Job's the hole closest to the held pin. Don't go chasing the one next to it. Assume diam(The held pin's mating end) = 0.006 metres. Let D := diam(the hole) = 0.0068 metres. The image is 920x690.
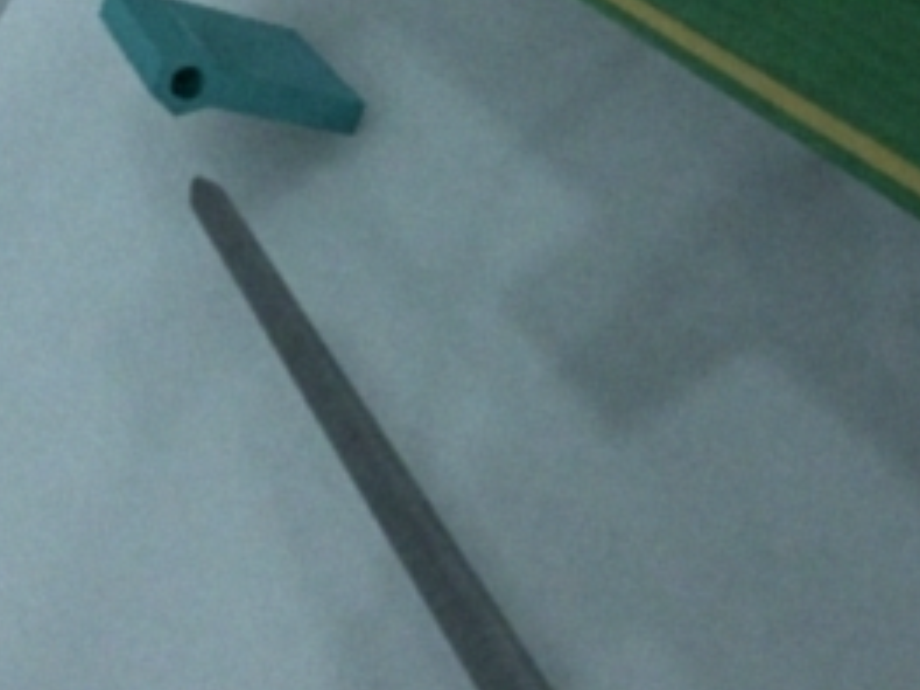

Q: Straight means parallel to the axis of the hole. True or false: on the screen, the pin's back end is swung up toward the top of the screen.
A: True
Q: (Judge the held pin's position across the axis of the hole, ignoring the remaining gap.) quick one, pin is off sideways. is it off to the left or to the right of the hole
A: to the left
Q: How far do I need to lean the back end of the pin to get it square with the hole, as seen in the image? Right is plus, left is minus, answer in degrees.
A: 2°
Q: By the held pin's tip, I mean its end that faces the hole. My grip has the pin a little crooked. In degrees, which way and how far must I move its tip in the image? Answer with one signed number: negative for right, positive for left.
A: 2°
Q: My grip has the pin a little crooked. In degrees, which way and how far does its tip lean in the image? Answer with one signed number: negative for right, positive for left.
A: -2°
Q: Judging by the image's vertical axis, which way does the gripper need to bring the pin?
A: Up
